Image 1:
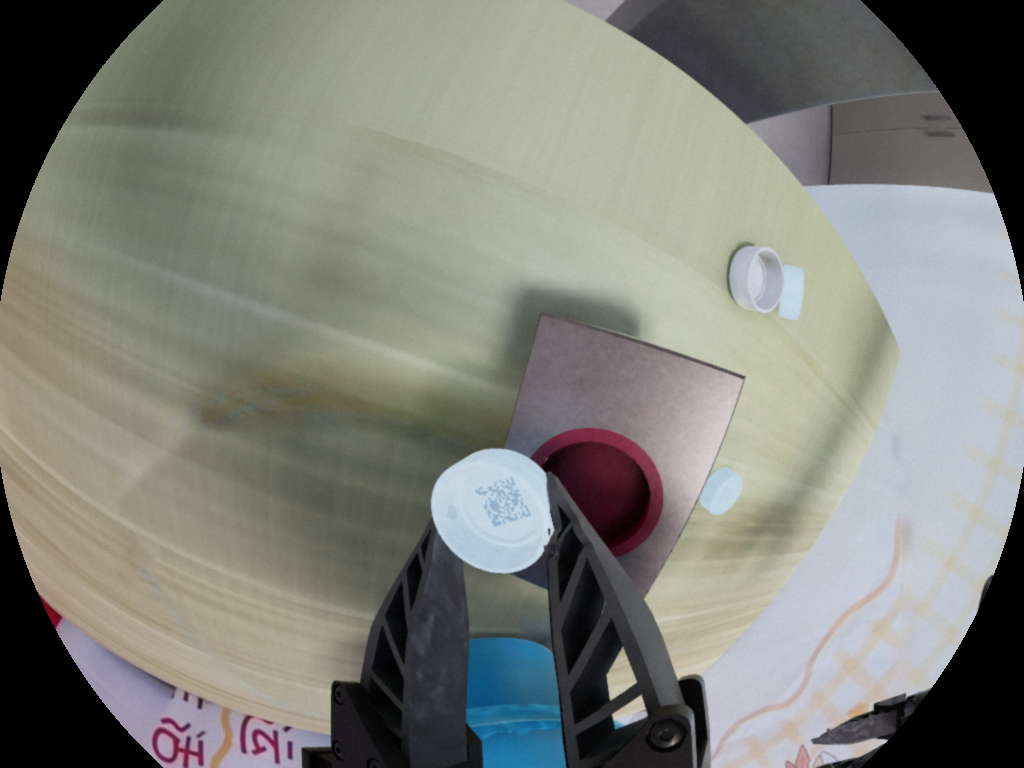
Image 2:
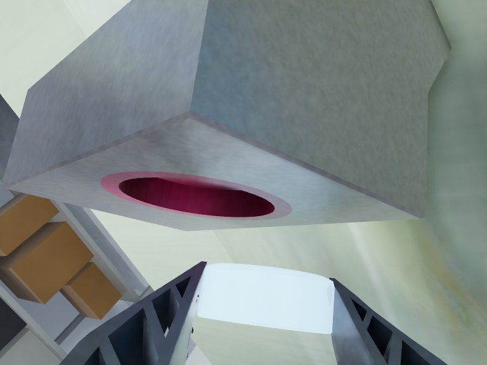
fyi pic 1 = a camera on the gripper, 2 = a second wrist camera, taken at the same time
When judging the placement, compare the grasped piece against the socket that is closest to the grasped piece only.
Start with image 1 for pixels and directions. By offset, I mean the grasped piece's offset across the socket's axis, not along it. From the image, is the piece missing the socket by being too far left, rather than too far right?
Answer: Yes

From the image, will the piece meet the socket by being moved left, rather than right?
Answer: No

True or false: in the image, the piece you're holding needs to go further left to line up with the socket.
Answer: False

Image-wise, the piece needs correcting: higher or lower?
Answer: Lower
